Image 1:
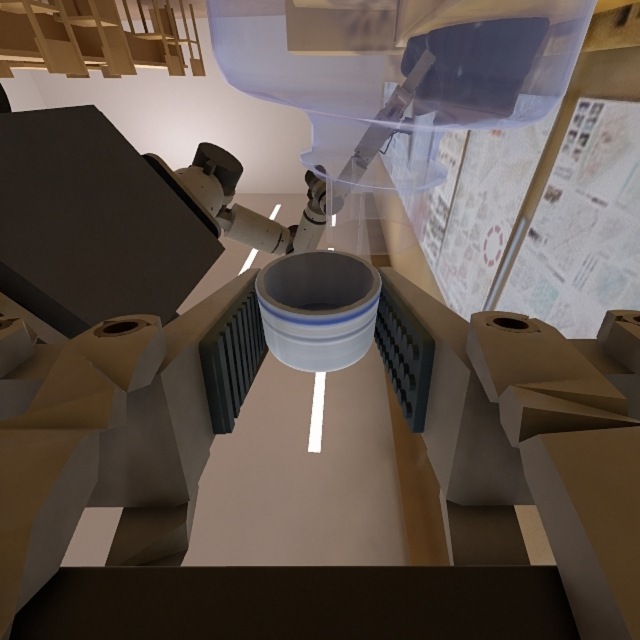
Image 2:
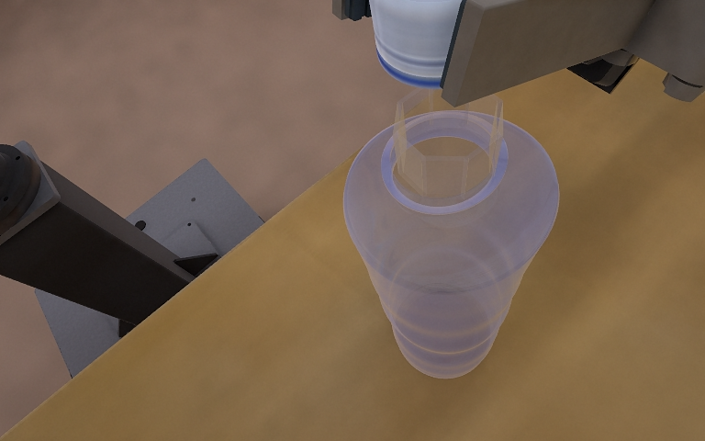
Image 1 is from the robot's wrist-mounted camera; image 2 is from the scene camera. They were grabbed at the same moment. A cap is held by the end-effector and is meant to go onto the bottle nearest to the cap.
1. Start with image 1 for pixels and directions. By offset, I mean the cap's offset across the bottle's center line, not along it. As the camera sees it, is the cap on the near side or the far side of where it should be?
the near side

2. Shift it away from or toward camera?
Away

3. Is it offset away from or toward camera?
Toward

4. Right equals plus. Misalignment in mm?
-14.7 mm

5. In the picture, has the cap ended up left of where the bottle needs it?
Yes
